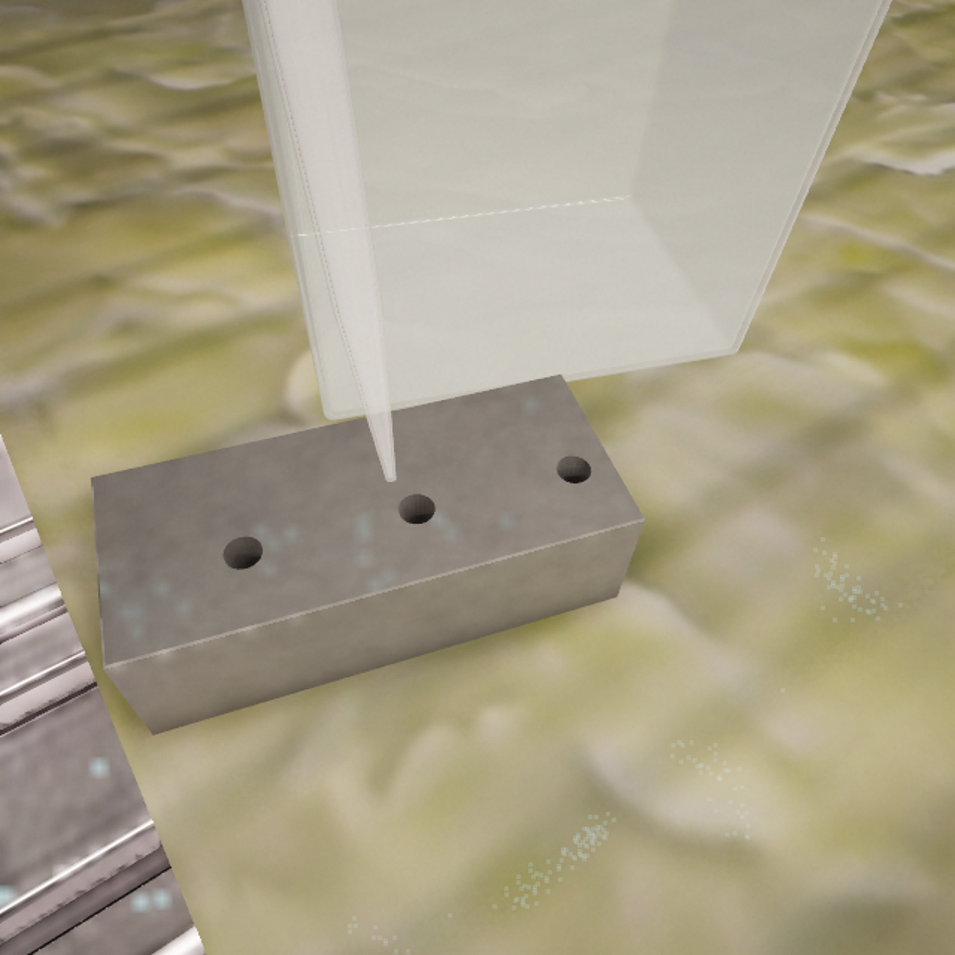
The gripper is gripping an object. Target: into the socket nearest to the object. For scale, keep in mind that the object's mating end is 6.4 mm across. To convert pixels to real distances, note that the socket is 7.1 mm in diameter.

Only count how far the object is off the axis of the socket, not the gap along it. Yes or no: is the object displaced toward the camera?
No
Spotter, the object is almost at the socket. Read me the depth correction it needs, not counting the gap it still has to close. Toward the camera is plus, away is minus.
+7.3 mm
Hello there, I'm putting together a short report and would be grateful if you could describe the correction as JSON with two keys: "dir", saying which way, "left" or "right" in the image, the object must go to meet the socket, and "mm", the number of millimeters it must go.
{"dir": "right", "mm": 4.7}
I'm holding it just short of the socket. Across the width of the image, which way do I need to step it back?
To the right.
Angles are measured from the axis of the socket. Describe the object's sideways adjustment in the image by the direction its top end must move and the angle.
Right, 6°
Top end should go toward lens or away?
toward
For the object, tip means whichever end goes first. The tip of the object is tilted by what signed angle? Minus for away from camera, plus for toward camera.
+16°
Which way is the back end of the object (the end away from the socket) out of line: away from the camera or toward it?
Away from the camera
